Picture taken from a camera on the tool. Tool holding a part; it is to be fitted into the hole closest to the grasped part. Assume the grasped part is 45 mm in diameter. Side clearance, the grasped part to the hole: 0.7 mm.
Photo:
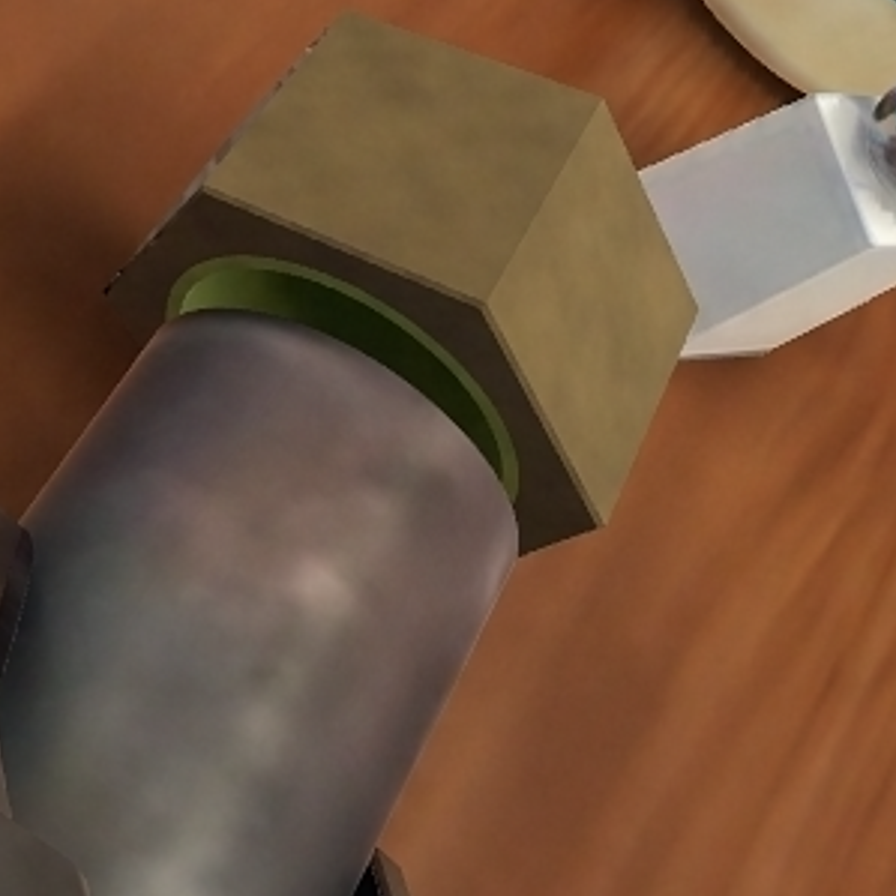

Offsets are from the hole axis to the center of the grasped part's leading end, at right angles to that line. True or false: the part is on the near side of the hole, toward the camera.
True
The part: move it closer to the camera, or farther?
Farther
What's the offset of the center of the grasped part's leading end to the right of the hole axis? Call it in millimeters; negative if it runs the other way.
+2.4
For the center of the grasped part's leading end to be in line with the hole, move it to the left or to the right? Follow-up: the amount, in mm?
Left, 2.4 mm
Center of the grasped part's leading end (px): (322,457)
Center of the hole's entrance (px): (332,402)
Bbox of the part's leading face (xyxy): [148, 305, 518, 597]
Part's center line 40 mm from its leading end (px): (115,798)
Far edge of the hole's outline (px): (289,474)
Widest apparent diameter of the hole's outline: 369 px
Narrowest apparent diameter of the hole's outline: 184 px
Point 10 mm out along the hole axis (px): (294,463)
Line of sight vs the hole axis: 60°
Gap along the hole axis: 18.4 mm
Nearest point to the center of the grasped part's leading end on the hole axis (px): (260,517)
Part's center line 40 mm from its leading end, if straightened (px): (114,798)
